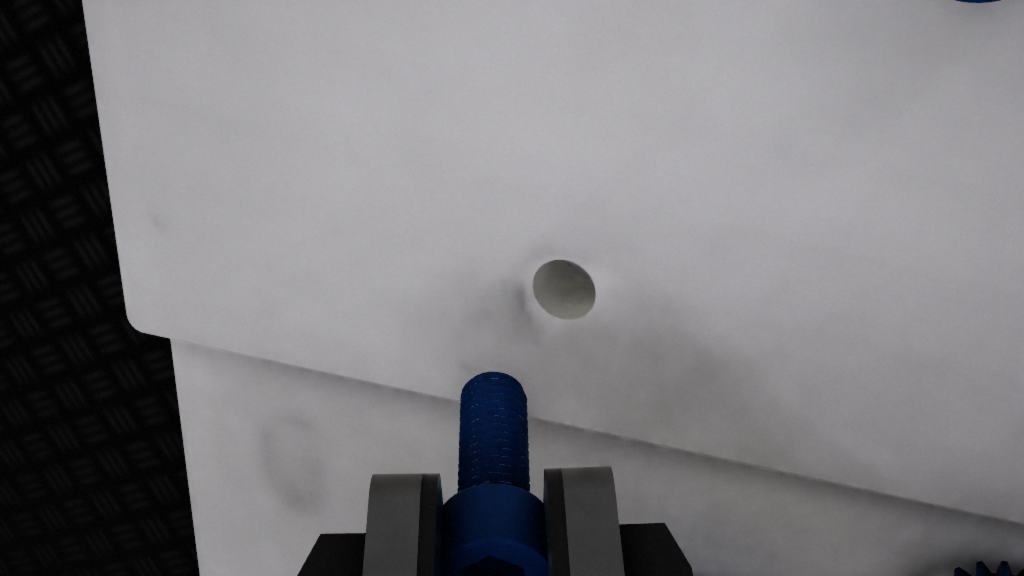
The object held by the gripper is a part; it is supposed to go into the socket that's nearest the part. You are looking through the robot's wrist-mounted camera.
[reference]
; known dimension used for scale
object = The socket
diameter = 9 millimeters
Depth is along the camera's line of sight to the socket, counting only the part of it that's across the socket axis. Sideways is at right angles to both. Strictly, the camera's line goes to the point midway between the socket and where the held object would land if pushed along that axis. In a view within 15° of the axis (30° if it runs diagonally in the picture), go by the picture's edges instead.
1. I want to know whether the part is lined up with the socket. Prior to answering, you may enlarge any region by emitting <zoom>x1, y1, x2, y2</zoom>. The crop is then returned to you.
<zoom>210, 86, 700, 576</zoom>
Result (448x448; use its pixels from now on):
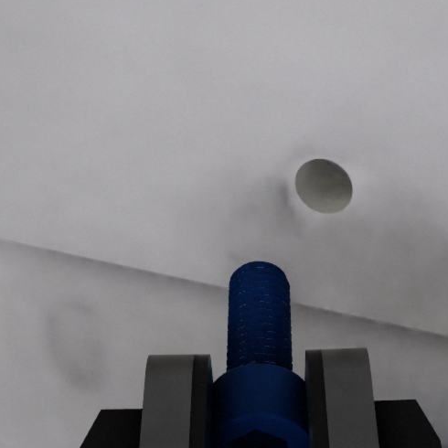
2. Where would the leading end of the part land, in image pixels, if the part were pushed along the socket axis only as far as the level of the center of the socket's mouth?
(324, 196)
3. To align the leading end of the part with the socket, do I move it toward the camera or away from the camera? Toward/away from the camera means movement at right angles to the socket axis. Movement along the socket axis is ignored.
Toward
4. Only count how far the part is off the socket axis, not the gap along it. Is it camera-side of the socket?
No.
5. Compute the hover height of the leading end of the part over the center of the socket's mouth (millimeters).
27.2 mm
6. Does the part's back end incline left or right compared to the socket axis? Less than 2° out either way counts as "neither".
Right
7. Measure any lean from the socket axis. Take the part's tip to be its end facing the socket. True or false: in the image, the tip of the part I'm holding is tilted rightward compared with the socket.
False
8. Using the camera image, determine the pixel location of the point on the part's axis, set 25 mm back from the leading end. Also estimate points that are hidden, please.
(259, 433)
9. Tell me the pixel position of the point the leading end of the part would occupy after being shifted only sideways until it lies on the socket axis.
(258, 273)
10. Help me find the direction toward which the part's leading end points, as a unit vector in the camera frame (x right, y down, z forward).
[-0.01, -0.60, 0.80]
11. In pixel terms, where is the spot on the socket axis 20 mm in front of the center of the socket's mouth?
(277, 247)
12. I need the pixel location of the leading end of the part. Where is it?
(259, 284)
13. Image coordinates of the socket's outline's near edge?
(338, 166)
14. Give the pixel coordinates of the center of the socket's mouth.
(323, 187)
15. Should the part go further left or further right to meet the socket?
left
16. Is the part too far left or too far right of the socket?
right
